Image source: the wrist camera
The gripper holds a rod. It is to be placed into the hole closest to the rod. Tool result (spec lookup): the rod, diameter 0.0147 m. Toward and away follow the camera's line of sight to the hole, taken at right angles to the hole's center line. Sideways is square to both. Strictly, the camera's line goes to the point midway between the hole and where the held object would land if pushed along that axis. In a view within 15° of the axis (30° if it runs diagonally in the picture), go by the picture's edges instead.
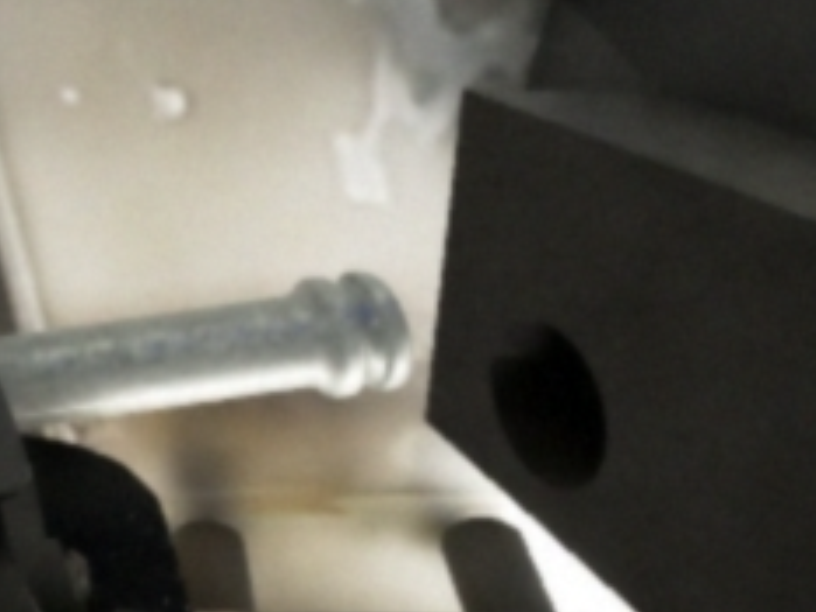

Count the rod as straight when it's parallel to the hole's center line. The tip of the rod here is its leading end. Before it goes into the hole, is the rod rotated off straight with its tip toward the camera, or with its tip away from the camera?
It's rotated with its tip toward the camera.
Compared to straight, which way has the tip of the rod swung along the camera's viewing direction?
Toward the camera
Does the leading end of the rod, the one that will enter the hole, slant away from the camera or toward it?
toward
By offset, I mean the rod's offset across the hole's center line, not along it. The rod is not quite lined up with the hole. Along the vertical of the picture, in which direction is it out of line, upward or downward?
Upward
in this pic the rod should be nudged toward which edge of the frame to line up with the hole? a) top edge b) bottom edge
b
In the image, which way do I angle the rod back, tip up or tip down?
Tip down
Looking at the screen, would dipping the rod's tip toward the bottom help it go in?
Yes
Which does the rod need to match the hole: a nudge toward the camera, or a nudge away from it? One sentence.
It needs a nudge toward the camera.
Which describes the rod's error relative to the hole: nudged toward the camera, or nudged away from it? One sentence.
It's nudged away from the camera.
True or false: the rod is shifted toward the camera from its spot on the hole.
False
